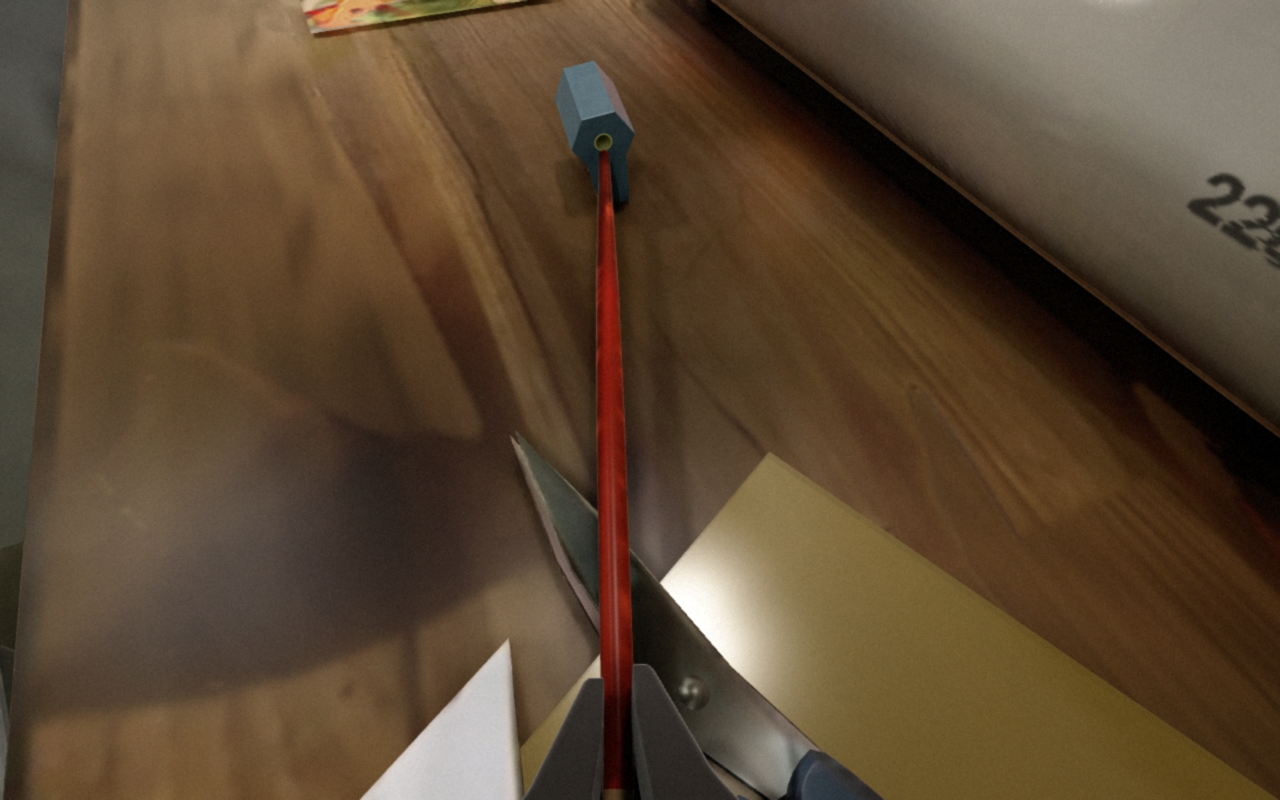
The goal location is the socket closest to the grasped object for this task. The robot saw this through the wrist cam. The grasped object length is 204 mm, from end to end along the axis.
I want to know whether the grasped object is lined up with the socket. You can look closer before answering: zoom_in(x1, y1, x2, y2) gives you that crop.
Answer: zoom_in(560, 110, 660, 210)
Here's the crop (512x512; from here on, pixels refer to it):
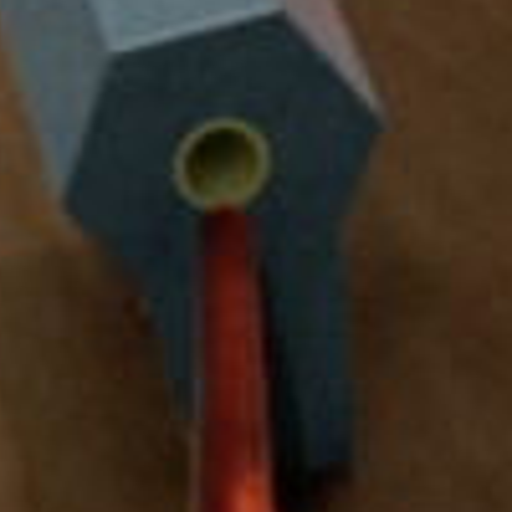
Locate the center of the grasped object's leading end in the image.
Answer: (225, 222)
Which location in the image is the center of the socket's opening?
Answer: (222, 165)
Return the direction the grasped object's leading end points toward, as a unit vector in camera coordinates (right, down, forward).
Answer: [-0.04, -0.82, 0.58]
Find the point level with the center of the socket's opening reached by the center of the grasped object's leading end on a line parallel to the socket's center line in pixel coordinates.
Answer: (218, 203)
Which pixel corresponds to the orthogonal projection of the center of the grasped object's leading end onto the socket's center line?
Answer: (228, 184)
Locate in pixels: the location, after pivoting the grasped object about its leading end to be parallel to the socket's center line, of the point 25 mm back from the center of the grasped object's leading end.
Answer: (312, 459)
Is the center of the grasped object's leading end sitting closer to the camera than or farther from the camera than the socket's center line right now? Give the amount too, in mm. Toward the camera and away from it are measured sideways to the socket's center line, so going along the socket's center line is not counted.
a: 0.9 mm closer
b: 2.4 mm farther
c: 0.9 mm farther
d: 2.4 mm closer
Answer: b
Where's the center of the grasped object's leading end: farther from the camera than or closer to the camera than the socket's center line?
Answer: Farther
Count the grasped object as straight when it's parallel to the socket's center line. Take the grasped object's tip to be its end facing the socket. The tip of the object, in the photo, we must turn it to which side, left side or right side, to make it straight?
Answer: left
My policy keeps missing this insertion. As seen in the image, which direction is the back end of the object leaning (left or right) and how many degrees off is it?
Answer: Left, 11 degrees
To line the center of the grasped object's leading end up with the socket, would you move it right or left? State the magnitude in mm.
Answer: Right, 1.1 mm
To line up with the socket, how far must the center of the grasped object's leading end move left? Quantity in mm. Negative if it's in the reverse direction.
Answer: -1.1
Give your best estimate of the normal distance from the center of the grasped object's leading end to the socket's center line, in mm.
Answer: 2.7 mm
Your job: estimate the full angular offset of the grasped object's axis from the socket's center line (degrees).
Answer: 12°
